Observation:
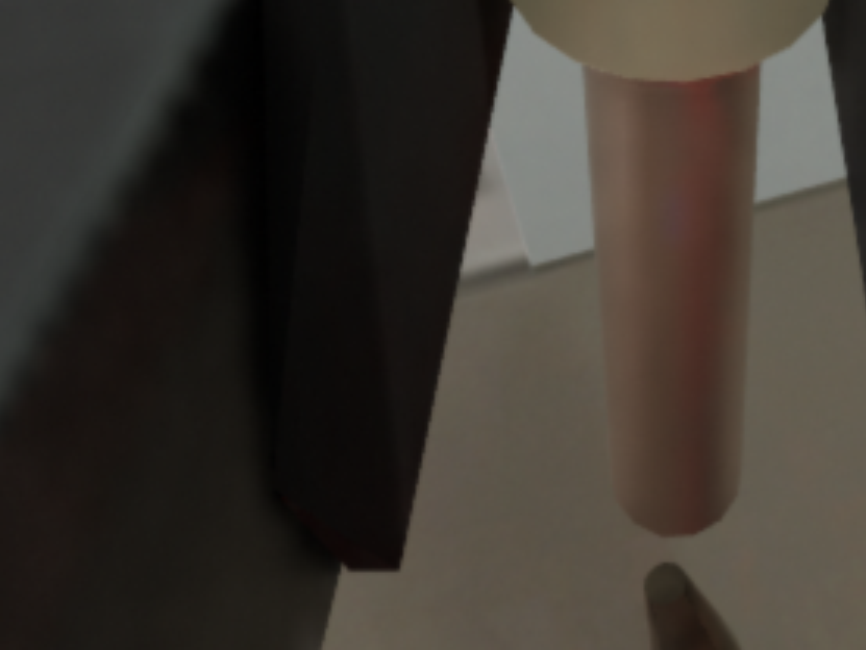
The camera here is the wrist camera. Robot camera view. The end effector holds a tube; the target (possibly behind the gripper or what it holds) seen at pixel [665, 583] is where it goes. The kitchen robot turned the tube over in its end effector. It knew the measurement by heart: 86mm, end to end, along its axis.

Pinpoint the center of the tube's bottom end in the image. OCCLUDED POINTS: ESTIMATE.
(675, 468)
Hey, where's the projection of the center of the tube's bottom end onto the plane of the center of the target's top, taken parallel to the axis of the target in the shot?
(694, 523)
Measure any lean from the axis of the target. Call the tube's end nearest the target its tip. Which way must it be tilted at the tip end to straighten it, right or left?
right
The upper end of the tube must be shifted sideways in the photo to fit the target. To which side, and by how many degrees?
Left, 9°
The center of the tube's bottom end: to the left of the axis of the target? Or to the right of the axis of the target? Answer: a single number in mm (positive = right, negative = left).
4
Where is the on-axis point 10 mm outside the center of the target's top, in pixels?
(638, 511)
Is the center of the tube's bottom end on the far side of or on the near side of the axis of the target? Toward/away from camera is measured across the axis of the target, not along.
far side
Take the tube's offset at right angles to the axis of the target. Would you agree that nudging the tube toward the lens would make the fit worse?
No
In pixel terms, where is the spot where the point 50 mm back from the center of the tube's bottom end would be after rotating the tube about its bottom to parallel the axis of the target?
(524, 36)
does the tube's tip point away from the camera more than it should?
yes
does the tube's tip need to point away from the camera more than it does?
no
